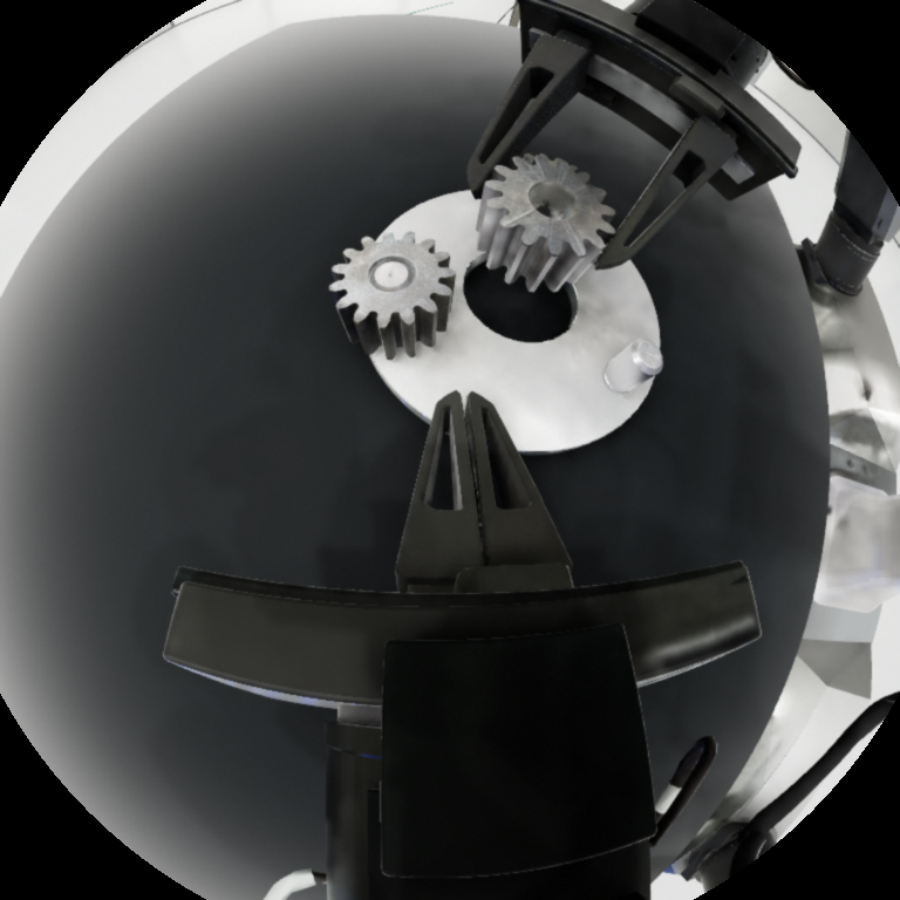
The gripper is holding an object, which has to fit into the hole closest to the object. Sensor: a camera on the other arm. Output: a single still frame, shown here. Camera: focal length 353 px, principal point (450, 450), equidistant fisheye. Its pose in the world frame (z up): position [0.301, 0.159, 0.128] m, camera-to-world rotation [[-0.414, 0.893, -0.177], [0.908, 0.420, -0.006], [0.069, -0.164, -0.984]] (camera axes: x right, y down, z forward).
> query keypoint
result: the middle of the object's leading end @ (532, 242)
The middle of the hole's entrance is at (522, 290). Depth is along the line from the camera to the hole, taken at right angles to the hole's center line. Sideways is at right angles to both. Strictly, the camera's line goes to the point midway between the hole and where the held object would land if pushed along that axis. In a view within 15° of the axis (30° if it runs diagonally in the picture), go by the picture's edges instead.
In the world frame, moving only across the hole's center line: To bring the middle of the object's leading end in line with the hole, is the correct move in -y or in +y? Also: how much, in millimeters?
4 mm +y

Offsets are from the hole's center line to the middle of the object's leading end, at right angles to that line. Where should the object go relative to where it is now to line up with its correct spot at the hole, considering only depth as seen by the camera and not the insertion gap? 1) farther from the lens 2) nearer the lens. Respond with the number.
2

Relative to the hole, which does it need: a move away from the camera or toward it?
toward

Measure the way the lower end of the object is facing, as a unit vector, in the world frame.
[-0.18, -0.05, -0.98]

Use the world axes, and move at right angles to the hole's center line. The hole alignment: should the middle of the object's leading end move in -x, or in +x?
+x

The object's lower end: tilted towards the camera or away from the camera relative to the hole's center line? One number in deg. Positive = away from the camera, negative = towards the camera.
+10

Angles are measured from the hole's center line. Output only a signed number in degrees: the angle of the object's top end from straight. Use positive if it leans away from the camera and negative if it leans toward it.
-10

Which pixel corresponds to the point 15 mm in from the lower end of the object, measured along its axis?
(543, 219)

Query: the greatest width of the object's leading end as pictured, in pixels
115

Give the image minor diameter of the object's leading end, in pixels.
88

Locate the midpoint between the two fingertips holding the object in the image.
(535, 228)

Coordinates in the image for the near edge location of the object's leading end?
(513, 286)

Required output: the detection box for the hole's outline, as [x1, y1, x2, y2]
[463, 246, 577, 342]

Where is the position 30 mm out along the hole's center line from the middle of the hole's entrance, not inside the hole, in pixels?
(543, 244)

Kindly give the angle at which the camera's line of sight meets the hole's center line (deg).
39

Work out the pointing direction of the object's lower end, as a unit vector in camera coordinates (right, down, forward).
[-0.04, -0.02, 1.00]

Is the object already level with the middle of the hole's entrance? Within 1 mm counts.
No

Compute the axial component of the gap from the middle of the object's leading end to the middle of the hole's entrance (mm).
26

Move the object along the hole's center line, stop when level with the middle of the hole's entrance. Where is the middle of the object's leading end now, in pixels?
(516, 282)

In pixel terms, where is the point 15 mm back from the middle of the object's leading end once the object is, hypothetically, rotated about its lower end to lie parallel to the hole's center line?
(544, 214)
